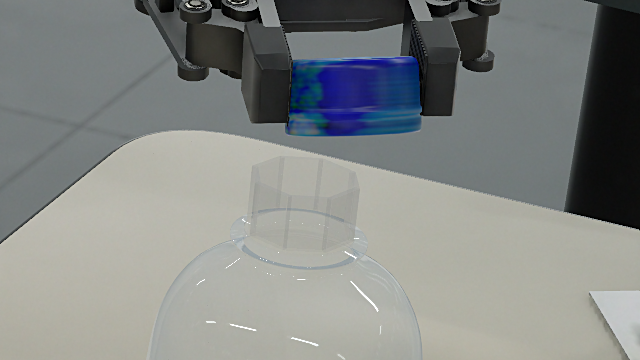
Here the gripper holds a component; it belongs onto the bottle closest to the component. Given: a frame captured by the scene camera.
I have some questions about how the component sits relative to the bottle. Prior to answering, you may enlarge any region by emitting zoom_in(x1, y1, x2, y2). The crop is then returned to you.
zoom_in(220, 0, 540, 320)
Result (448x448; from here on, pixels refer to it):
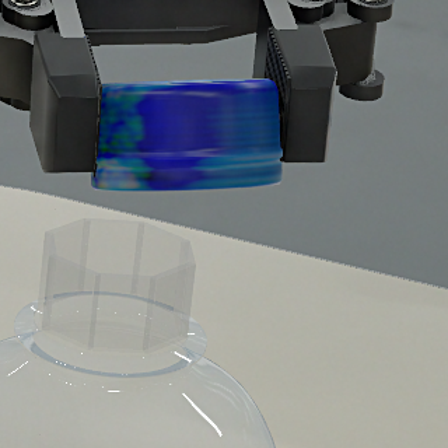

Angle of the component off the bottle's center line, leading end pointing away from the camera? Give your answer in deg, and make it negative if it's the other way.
-19

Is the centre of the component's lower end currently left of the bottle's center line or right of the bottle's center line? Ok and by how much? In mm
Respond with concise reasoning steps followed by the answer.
Leading end at (186, 185), bottle at (119, 248)
Gap along the axis ≈ 12.3 mm
Pushed straight on, it lands at (178, 254)
Its miss has a component of 59.6 px right
Scale that way ≈ 6.04 px/mm
Offset = 59.6 / 6.04 = 9.9 mm
=> right, 9.9 mm

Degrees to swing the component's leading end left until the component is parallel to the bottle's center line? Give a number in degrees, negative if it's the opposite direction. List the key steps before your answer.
Leading end at (186, 185)
10 mm back along its center line: (185, 124)
If it were straight, that would be at (193, 129)
The difference has a component of 8.7 px left
At about 6.12 px/mm, that's 8.7 / 6.12 = 1.4 mm
Its tail end leans asin(1.4 / 10) = 8° that way, so its leading end points right
=> 8

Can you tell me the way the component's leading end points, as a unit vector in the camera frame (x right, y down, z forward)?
[0.03, 1.00, 0.07]

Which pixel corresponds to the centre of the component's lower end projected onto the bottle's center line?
(127, 179)
